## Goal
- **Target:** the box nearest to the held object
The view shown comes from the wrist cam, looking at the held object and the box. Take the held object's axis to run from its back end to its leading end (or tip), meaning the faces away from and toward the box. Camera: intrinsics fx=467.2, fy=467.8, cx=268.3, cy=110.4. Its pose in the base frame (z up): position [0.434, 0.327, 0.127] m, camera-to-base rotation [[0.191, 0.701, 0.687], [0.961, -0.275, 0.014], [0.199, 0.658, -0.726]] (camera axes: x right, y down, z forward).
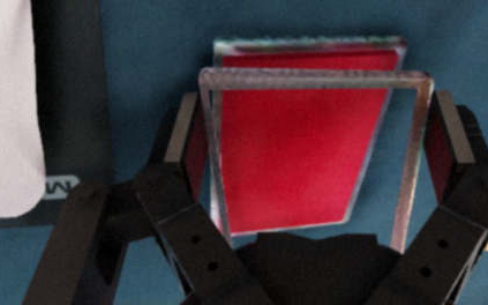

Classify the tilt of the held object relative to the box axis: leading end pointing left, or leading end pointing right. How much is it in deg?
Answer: right, 12°
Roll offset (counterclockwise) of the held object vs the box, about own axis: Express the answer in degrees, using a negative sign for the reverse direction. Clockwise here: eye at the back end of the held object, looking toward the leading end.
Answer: 8
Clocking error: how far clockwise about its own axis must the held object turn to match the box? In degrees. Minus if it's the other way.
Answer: 8
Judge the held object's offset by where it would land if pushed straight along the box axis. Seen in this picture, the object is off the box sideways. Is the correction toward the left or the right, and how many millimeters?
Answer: Toward the left, 1.6 mm
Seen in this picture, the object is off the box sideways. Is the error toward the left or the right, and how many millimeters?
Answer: Toward the right, 1.6 mm
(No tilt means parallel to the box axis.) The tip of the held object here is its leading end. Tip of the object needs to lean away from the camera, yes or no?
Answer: No
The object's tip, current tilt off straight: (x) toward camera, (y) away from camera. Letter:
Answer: y
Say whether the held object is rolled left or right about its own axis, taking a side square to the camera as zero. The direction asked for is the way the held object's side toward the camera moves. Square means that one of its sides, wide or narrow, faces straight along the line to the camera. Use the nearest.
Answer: right
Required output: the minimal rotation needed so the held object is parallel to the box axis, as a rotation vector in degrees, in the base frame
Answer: [-13, 9, 0]
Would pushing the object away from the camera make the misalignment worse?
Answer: No
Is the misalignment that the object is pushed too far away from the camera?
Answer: No
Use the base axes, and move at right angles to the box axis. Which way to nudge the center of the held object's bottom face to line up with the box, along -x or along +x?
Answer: +x
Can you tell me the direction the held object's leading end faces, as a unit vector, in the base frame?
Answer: [0.16, 0.22, -0.96]
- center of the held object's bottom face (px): (313, 198)
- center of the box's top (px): (295, 157)
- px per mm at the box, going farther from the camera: 1.4
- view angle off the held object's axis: 46°
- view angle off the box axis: 50°
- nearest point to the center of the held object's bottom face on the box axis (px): (311, 204)
